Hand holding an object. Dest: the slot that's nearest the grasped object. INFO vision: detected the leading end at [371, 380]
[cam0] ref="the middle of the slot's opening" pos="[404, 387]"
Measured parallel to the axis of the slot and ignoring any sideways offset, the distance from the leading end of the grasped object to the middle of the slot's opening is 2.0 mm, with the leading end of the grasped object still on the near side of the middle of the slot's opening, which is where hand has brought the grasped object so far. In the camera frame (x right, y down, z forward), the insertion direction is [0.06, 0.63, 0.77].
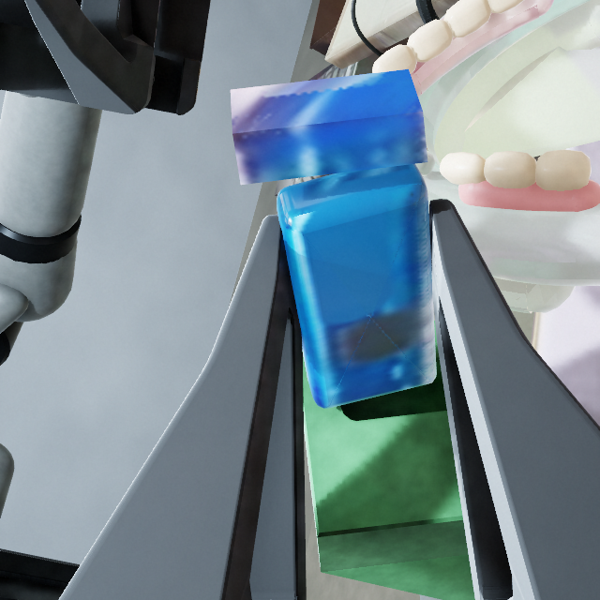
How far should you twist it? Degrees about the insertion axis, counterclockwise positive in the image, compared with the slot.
-6.7
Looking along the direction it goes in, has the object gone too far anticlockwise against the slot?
Yes
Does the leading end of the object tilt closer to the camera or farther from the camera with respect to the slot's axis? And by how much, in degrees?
closer, 0.3 deg
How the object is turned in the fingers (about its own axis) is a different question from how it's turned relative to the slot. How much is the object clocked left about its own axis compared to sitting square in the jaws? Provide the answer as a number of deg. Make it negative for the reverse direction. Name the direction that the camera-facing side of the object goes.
-13.0
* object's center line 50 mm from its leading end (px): [370, 198]
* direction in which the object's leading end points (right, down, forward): [0.08, 0.64, 0.76]
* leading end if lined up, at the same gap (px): [405, 382]
